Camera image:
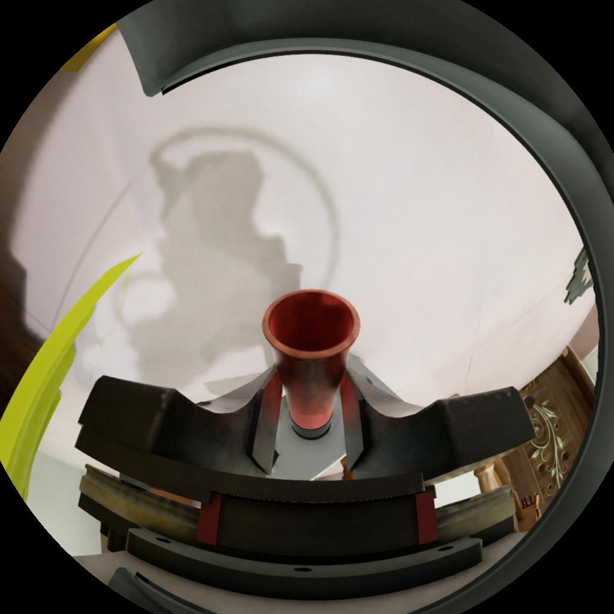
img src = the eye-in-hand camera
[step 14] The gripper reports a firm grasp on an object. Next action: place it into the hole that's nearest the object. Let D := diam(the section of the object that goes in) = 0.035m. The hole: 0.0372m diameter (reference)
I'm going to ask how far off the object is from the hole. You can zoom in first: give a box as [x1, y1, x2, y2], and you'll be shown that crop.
[210, 330, 380, 500]
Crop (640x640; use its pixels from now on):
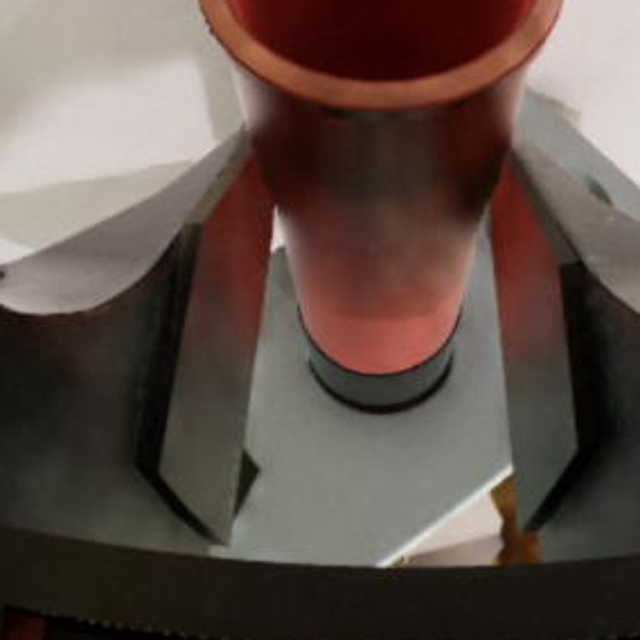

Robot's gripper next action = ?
Shift the object 1.7 mm further from the camera. Then push it straight in.
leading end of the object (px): (379, 338)
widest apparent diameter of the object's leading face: 145 px
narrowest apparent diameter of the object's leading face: 129 px
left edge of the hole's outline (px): (306, 341)
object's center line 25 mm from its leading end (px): (379, 297)
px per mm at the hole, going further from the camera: 3.6
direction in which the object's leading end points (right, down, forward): [0.01, 0.75, 0.66]
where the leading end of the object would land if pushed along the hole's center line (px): (379, 351)
